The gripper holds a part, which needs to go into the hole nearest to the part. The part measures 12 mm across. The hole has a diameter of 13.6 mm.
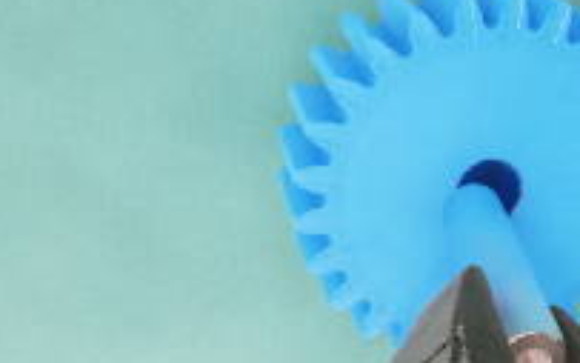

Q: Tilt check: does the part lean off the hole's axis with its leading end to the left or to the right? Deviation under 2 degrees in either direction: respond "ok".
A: right

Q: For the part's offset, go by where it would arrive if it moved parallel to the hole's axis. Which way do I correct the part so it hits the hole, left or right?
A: right

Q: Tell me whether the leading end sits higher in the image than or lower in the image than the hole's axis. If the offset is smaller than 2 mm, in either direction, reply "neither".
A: neither

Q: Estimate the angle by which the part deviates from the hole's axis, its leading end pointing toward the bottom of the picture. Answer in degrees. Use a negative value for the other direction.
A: -7

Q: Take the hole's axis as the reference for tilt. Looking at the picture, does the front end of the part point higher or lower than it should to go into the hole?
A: higher
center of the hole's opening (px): [490, 193]
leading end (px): [470, 209]
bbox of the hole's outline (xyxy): [458, 161, 521, 223]
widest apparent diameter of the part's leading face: 61 px
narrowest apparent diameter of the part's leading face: 51 px
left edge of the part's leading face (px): [440, 211]
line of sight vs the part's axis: 31 degrees
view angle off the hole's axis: 27 degrees
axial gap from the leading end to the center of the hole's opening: 6.2 mm
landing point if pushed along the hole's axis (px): [462, 199]
